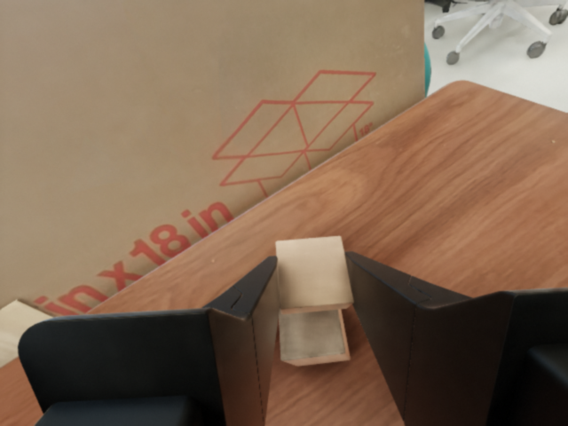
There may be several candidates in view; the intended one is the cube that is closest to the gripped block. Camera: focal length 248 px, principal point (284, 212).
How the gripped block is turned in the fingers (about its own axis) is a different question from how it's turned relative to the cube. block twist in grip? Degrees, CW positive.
-2°

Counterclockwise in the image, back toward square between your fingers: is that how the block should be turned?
No

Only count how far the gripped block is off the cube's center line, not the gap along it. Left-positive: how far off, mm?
-3.8 mm

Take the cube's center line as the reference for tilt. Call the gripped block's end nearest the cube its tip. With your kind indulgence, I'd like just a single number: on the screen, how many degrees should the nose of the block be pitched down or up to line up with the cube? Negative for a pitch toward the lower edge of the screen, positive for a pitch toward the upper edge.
-6°

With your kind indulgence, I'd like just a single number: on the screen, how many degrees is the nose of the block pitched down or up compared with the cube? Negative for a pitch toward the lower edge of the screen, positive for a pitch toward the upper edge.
+6°

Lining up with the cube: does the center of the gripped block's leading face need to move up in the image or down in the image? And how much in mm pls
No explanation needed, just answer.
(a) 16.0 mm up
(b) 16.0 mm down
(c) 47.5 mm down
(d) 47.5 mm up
b

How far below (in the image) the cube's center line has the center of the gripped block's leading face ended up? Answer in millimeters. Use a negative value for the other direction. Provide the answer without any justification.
-16.0

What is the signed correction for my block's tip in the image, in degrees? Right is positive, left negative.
13°

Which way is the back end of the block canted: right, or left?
It's canted right.
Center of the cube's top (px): (308, 321)
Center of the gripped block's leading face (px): (310, 279)
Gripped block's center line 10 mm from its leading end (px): (311, 273)
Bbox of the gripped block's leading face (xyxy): [277, 247, 347, 314]
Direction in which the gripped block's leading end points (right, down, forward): [0.03, 0.49, 0.87]
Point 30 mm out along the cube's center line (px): (293, 304)
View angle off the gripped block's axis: 15 degrees
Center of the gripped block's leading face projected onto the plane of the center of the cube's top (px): (314, 286)
